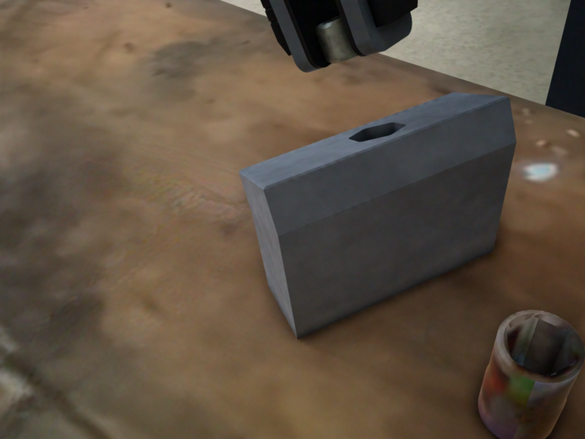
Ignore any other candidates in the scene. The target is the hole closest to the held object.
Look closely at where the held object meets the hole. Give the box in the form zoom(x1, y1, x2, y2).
zoom(280, 20, 450, 190)
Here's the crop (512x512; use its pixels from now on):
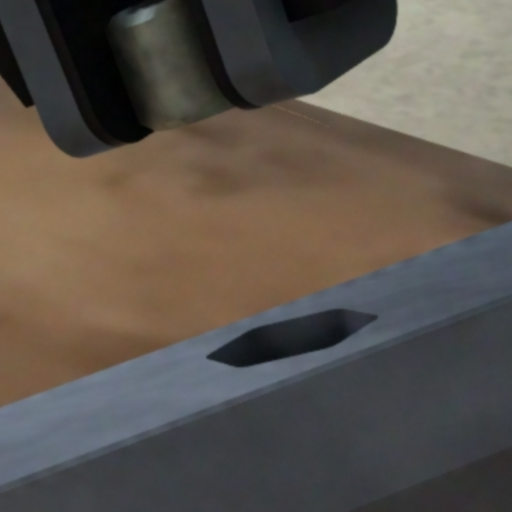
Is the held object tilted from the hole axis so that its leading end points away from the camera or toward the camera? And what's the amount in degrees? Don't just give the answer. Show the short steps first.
If it were straight, the held object would be seen about 84° from end-on
It's seen about 83° from end-on
Its rear end leans 84 - 83 = 1° toward the camera, so its leading end points away from the camera
Answer: away, 1°
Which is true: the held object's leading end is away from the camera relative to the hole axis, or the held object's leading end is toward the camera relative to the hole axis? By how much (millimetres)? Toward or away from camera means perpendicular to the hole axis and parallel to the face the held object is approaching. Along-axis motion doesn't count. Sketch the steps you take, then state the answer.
Leading end at [224, 100], hole at [291, 337]
Gap along the axis ≈ 24.3 mm
Pushed straight in, it lands at [282, 342]
Its miss has a component of 3.1 px toward the camera
Scale that way ≈ 2.32 px/mm
Offset = 3.1 / 2.32 = 1.3 mm
Answer: toward, 1.3 mm
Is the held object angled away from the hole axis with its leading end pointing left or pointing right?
right
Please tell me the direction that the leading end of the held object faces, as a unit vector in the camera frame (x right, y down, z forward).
[0.38, 0.86, 0.34]
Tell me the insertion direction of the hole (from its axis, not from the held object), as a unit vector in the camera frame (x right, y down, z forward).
[0.27, 0.90, 0.33]
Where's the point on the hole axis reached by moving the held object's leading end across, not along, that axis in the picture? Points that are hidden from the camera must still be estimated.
[233, 96]
